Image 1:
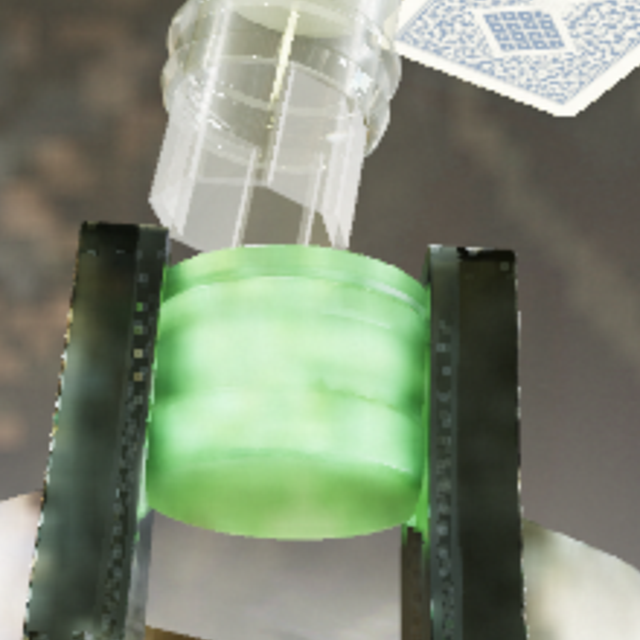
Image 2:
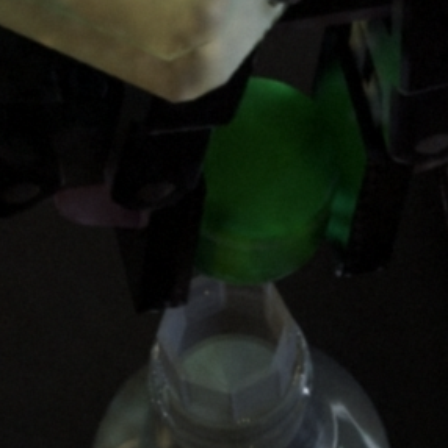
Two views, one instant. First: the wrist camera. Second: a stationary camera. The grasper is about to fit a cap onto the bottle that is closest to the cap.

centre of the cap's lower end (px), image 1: (290, 305)
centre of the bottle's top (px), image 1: (248, 224)
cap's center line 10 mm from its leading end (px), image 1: (286, 413)
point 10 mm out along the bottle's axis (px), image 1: (229, 315)
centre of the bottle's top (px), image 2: (226, 329)
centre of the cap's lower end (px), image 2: (241, 207)
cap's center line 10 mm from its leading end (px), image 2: (248, 177)
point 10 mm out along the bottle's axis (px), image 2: (223, 304)
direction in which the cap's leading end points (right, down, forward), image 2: [-0.10, 0.42, 0.90]
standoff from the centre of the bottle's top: 13.3 mm
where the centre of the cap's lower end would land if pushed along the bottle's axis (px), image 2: (244, 242)
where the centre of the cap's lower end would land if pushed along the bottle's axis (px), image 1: (315, 174)
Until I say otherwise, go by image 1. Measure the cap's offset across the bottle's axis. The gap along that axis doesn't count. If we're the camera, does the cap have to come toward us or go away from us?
away from us
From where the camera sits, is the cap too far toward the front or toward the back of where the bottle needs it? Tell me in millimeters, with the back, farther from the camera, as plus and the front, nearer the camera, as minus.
-13.0 mm
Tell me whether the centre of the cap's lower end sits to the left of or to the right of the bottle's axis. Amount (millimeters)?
right, 5.3 mm
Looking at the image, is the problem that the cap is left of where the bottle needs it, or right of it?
It's right of it.
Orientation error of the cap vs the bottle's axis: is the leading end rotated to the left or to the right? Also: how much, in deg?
left, 8°
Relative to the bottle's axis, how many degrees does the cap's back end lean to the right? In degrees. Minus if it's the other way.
8
